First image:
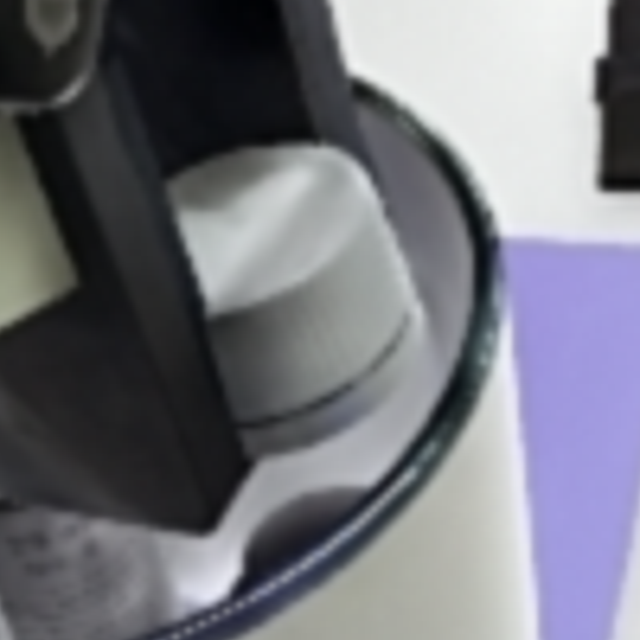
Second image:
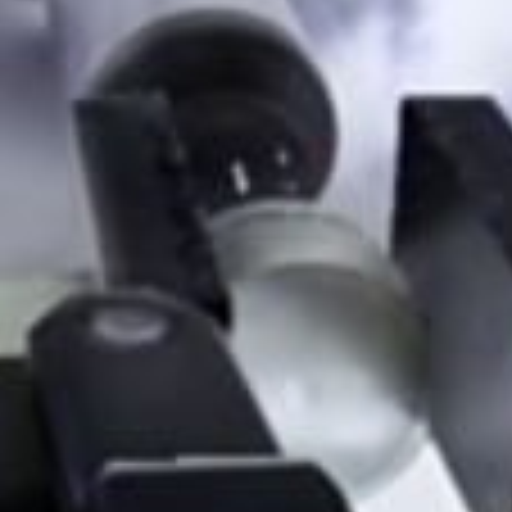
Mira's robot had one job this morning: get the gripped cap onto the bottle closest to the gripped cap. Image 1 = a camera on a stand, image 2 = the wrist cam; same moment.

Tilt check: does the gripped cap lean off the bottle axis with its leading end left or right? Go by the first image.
right

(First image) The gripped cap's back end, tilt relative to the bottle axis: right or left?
left

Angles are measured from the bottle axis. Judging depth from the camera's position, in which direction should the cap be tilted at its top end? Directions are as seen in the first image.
Toward the camera's position

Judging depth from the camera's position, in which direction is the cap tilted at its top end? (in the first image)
Away from the camera's position
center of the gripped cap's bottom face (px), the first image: (289, 363)
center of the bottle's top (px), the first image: (335, 554)
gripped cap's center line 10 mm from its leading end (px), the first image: (245, 261)
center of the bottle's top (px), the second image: (228, 197)
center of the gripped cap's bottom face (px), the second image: (272, 326)
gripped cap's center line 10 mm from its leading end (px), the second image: (295, 375)
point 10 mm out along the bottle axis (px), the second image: (248, 253)
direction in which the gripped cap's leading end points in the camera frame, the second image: [-0.06, -0.32, 0.95]
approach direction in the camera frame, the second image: [-0.07, -0.48, 0.87]
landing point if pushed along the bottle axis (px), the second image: (226, 194)
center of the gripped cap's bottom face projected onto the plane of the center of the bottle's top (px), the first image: (330, 555)
